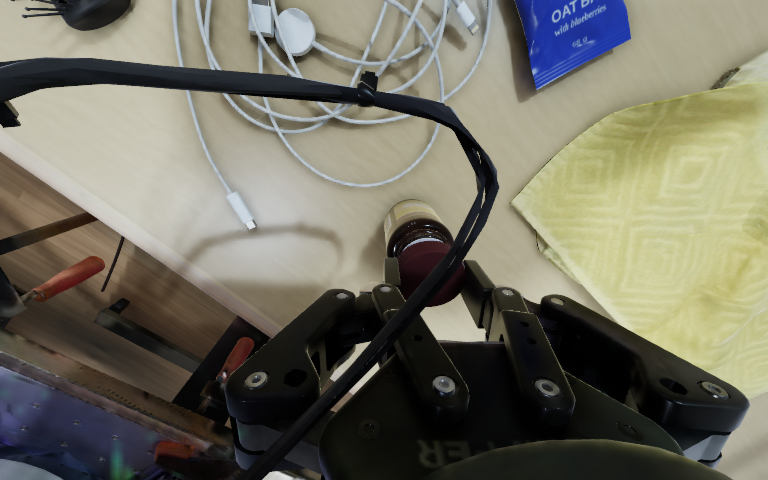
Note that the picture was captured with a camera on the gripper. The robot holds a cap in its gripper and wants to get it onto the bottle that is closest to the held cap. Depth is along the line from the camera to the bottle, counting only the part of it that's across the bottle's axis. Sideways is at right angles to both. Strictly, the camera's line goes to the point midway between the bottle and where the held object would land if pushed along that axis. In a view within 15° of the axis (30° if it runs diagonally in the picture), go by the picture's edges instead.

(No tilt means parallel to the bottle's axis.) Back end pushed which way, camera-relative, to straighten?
Toward the camera.
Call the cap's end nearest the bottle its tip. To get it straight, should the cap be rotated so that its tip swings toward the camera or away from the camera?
Away from the camera
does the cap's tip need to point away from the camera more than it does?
yes
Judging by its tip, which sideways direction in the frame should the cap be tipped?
Left
